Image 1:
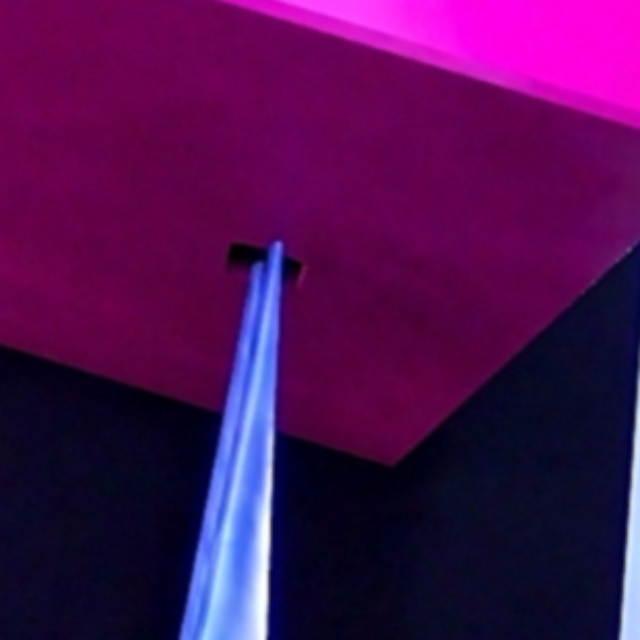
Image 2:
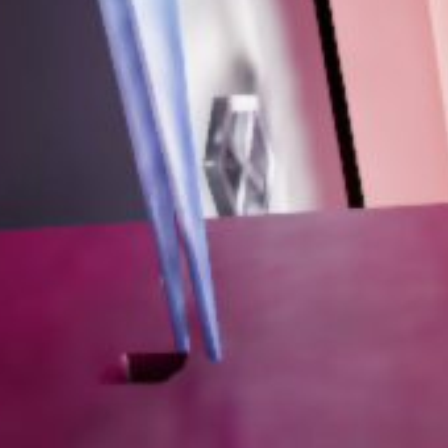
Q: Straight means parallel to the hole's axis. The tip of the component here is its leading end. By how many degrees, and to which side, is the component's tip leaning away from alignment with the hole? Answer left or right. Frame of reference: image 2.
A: 2.6 degrees, left

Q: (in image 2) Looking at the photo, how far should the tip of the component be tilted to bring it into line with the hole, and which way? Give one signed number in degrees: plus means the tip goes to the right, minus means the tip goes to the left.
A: 2.6°

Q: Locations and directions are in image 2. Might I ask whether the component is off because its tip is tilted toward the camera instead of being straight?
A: No

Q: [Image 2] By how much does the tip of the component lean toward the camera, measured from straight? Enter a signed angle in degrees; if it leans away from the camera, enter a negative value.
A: -10.7°

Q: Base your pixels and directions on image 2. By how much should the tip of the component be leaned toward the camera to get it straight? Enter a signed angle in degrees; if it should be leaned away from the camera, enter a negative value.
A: 10.7°

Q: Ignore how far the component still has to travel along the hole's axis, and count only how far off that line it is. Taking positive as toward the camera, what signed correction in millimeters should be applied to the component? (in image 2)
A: -2.4 mm

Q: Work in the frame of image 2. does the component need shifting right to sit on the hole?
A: no

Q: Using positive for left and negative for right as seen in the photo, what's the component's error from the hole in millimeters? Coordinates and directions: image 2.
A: -5.0 mm
